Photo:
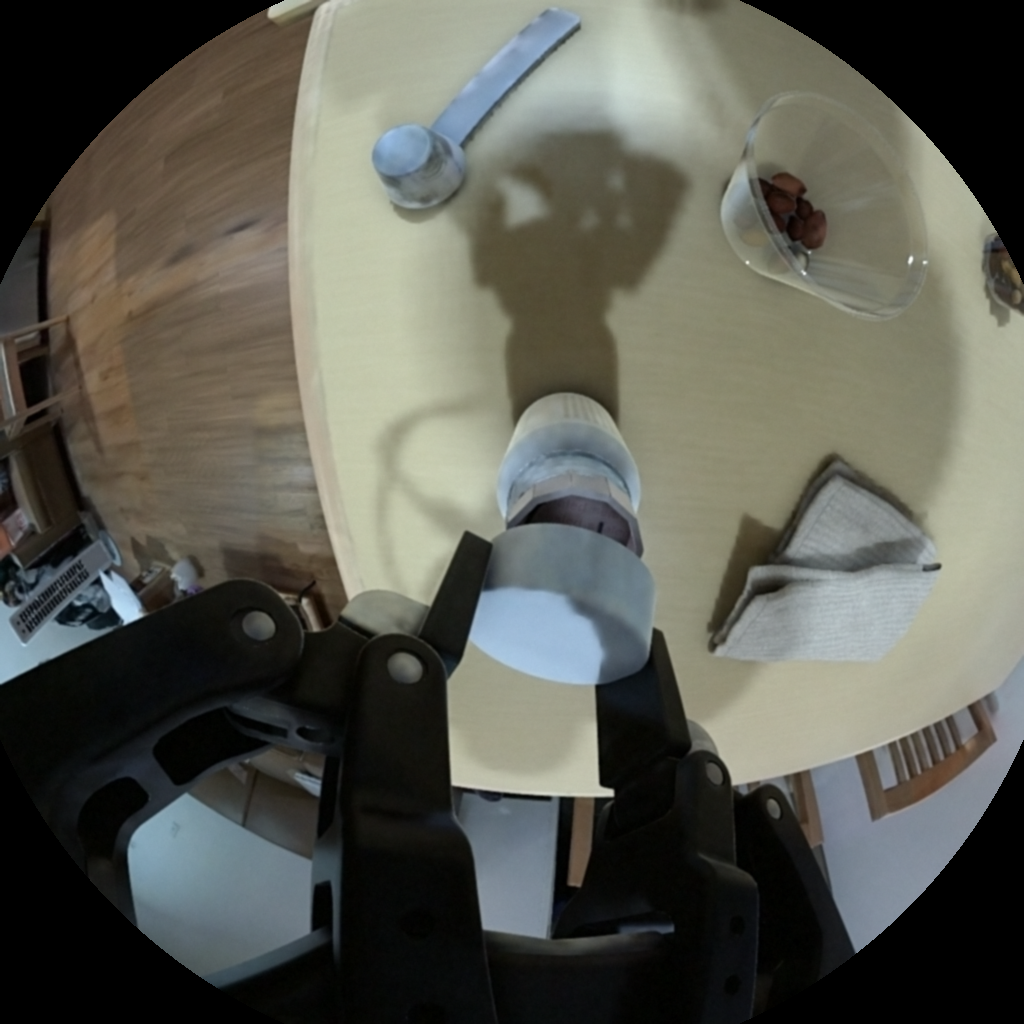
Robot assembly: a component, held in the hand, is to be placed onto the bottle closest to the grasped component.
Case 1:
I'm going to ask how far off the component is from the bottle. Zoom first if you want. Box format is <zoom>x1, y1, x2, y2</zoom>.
<zoom>460, 430, 710, 680</zoom>
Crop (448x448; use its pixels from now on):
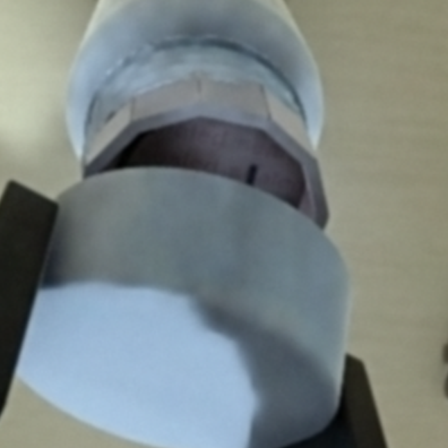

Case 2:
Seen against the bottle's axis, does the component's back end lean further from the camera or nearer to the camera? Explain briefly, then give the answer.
If it were straight, the component would be seen about 39° from end-on
It's seen about 56° from end-on
Its back end leans 56 - 39 = 17° further from the camera, so its leading end points nearer to the camera
Answer: Further

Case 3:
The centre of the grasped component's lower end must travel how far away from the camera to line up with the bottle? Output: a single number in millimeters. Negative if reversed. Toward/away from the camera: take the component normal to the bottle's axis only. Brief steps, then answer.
Leading end at (189, 280), bottle at (202, 221)
Gap along the axis ≈ 11.3 mm
Pushed straight on, it lands at (189, 233)
Its miss has a component of 12.0 px further from the camera
Scale that way ≈ 5.5 px/mm
Offset = 12.0 / 5.5 = 2.2 mm
Answer: -2.2

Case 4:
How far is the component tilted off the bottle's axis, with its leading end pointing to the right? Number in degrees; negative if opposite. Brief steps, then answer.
Leading end at (189, 280)
10 mm back along its center line: (172, 342)
If it were straight, that would be at (189, 329)
The difference has a component of 17.4 px to the left
At about 7.85 px/mm, that's 17.4 / 7.85 = 2.2 mm
Its back end leans asin(2.2 / 10) = 13° that way, so its leading end points to the right
Answer: 13
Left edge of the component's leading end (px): (39, 254)
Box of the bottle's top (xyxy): [75, 102, 330, 317]
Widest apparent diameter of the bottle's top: 255 px
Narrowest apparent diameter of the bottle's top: 212 px
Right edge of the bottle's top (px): (330, 215)
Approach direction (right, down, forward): [0.11, -0.47, 0.88]
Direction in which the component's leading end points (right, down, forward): [0.30, -0.68, 0.67]
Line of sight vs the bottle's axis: 34°
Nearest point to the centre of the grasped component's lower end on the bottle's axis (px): (204, 267)
